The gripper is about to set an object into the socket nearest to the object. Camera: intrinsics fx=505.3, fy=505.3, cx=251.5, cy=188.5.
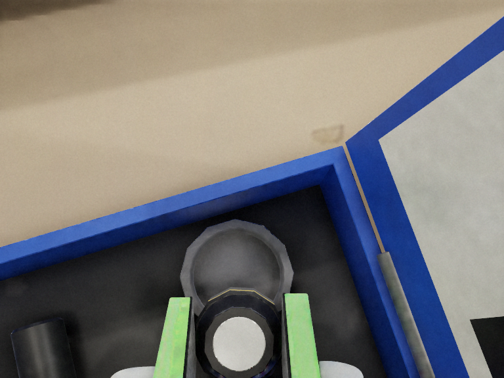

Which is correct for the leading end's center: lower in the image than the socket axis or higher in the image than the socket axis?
Lower

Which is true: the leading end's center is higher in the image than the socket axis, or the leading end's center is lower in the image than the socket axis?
Lower

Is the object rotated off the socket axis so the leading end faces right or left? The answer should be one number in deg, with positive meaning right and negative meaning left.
0.7

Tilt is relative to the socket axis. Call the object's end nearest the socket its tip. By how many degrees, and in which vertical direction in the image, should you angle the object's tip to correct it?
5.9° down

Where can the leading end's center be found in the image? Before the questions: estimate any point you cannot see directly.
(240, 330)

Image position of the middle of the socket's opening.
(236, 275)

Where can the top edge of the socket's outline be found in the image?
(237, 229)

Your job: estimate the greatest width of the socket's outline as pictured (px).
93 px

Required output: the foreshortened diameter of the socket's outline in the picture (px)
91 px

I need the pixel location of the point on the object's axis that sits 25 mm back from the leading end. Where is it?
(239, 344)

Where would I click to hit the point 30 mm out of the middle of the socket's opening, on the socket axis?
(236, 269)

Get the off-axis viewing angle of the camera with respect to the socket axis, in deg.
3.1°

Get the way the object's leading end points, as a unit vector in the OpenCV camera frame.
[-0.01, 0.12, 0.99]

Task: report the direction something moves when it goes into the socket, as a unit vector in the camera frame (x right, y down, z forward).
[-0.03, 0.22, 0.97]

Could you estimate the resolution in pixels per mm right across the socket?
2.9

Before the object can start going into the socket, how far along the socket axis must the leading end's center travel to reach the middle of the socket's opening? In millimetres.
Hard to tell when looking along the axis: about 0 to 17 mm. A look from the side would settle it.

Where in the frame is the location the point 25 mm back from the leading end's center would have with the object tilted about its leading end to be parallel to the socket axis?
(240, 334)

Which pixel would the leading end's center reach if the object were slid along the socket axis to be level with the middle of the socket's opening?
(240, 329)
